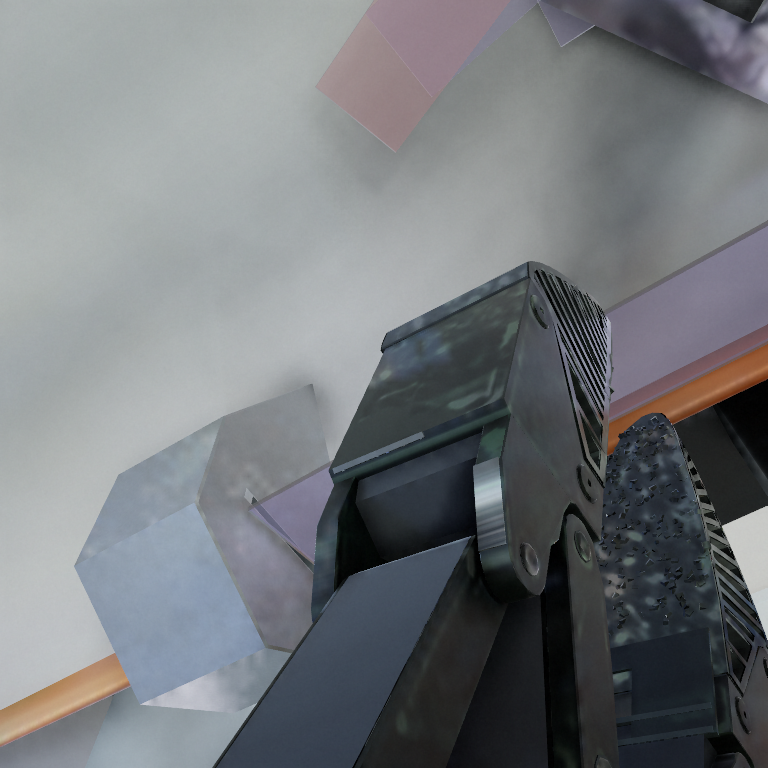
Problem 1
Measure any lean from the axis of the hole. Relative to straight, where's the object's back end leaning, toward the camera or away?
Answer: It's leaning toward the camera.
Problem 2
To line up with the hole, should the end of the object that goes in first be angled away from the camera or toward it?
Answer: toward
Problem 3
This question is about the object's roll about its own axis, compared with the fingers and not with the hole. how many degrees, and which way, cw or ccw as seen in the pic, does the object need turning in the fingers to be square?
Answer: 14° cw
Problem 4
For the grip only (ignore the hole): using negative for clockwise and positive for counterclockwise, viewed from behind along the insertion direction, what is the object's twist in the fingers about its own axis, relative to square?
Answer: 14°
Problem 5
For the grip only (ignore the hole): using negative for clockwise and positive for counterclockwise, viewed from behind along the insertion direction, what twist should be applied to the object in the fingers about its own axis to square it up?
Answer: -14°
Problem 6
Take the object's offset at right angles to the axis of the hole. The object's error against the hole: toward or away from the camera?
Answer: Toward
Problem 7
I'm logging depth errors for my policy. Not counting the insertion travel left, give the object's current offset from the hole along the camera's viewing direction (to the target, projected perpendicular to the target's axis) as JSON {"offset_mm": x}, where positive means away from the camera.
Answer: {"offset_mm": -4.3}
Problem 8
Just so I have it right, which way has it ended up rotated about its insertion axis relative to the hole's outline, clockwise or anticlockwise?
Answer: Anticlockwise
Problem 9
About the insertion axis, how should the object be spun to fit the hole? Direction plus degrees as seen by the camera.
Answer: CW 9°
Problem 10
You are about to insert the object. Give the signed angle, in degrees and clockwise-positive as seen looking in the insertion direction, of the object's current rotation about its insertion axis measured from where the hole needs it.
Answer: -9°
